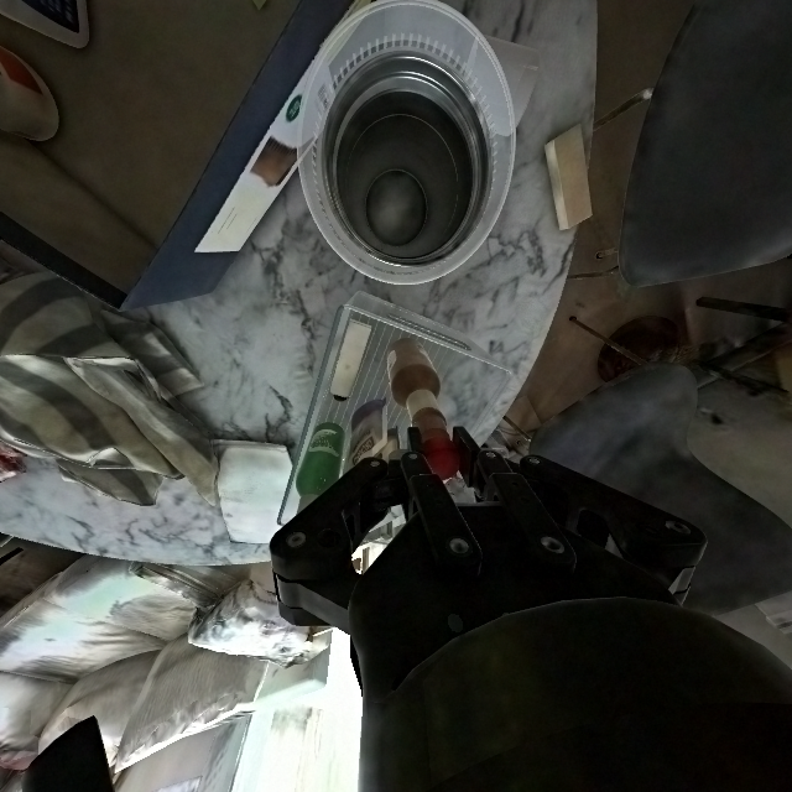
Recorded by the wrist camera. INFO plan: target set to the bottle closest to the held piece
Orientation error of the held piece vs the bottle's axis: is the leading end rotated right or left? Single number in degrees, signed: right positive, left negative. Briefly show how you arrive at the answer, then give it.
Leading end at [436, 452]
10 mm back along its center line: [439, 463]
If it were straight, that would be at [440, 463]
The difference has a component of 0.5 px left
At about 1.67 px/mm, that's 0.5 / 1.67 = 0.3 mm
Its rear end leans asin(0.3 / 10) = 2° that way, so its leading end points right
Answer: 2
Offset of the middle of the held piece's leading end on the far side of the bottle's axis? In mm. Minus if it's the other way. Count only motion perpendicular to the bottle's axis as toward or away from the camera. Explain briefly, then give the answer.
Leading end at [436, 452], bottle at [434, 441]
Gap along the axis ≈ 14.5 mm
Pushed straight on, it lands at [432, 438]
Its miss has a component of 3.2 px to the near side
Scale that way ≈ 1.14 px/mm
Offset = 3.2 / 1.14 = 2.8 mm
Answer: -2.8
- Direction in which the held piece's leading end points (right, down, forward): [-0.02, -0.45, 0.89]
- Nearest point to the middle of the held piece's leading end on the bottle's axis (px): [438, 455]
